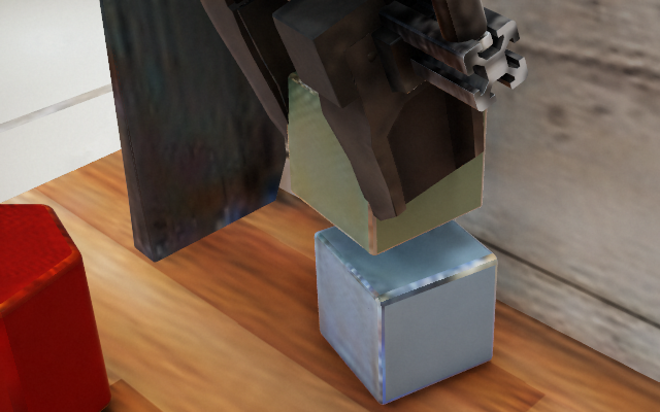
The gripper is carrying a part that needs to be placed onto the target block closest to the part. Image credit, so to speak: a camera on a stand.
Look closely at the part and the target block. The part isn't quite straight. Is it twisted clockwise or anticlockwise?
anticlockwise
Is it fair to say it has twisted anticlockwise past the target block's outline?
Yes
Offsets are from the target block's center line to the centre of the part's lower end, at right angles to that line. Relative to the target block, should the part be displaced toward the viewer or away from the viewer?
Toward the viewer
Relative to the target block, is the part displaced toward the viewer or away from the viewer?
Away from the viewer
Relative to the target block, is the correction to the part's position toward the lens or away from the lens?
Toward the lens
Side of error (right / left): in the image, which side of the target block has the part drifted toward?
Left
